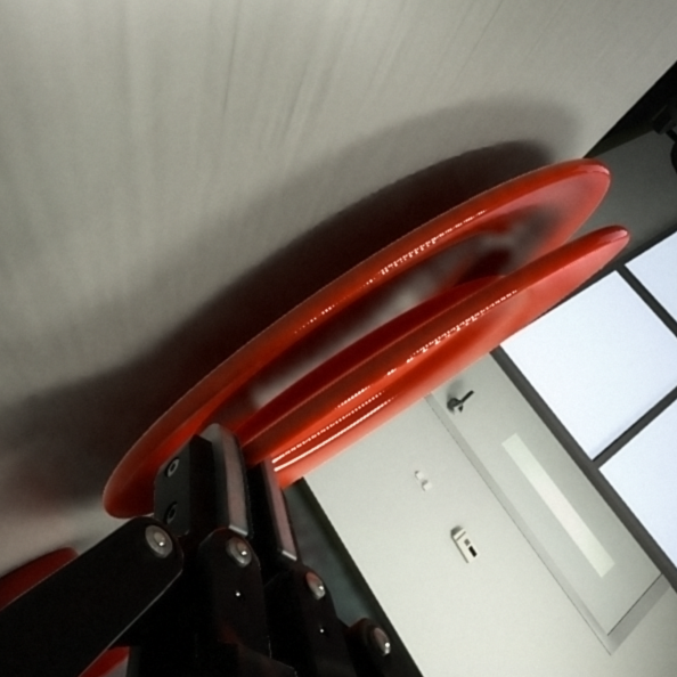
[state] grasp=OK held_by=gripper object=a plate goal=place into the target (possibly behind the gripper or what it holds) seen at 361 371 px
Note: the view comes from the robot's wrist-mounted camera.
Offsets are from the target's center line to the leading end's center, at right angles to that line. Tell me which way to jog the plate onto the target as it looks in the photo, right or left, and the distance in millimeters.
Right, 9 millimeters
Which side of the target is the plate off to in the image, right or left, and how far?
Left, 9 mm
